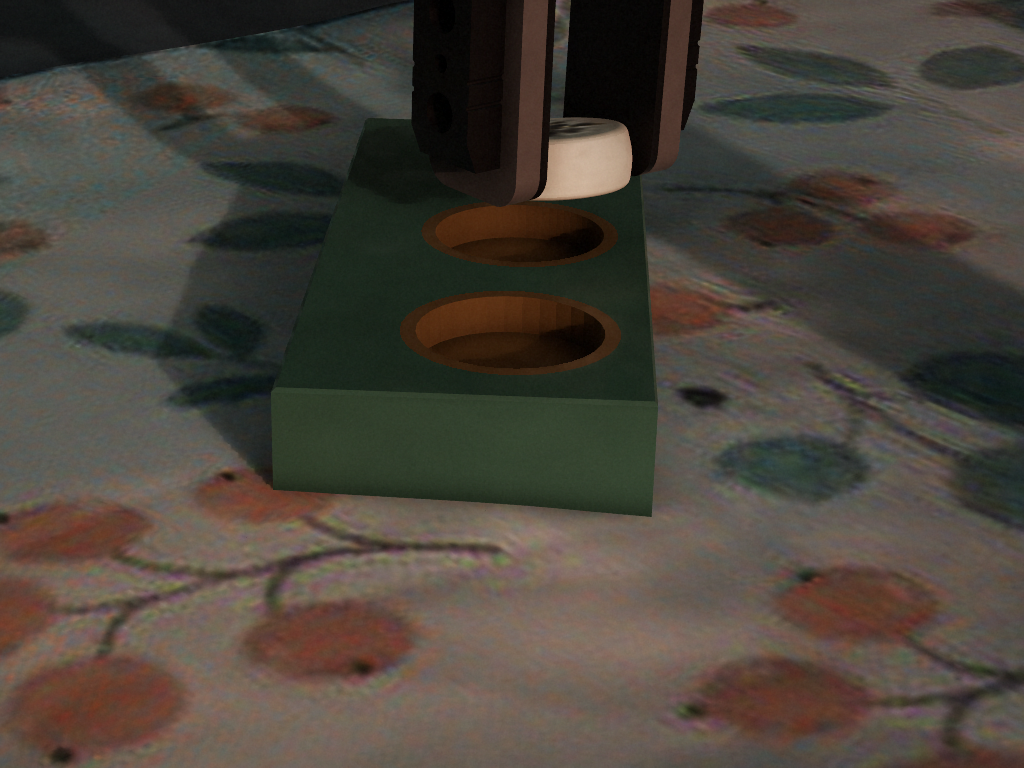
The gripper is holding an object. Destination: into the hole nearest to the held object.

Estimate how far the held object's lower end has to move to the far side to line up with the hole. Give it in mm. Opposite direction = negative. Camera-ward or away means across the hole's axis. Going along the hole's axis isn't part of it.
3
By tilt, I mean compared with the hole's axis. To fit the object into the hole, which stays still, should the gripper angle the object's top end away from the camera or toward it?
Angle the top end 7 degrees toward the camera.
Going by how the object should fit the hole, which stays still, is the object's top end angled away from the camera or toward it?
The top end is angled 7 degrees away from the camera.
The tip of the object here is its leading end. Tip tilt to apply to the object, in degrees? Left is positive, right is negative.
+5°
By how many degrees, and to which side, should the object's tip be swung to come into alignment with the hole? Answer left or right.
5 degrees, left
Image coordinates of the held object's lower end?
(559, 187)
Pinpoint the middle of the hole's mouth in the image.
(519, 232)
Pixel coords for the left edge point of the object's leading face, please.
(487, 191)
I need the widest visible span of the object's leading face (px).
143 px
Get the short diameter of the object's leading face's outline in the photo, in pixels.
27 px
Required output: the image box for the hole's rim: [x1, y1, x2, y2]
[436, 205, 604, 261]
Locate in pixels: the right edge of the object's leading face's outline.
(630, 184)
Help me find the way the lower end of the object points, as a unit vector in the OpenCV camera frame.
[0.06, 0.96, 0.28]
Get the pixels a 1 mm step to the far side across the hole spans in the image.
2.0
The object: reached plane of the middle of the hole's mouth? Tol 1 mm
No
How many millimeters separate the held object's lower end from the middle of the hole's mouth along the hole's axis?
9 mm
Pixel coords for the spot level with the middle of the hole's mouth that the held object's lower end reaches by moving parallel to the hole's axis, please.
(557, 240)
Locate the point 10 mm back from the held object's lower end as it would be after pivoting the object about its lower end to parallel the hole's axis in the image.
(561, 130)
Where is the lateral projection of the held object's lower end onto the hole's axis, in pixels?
(521, 180)
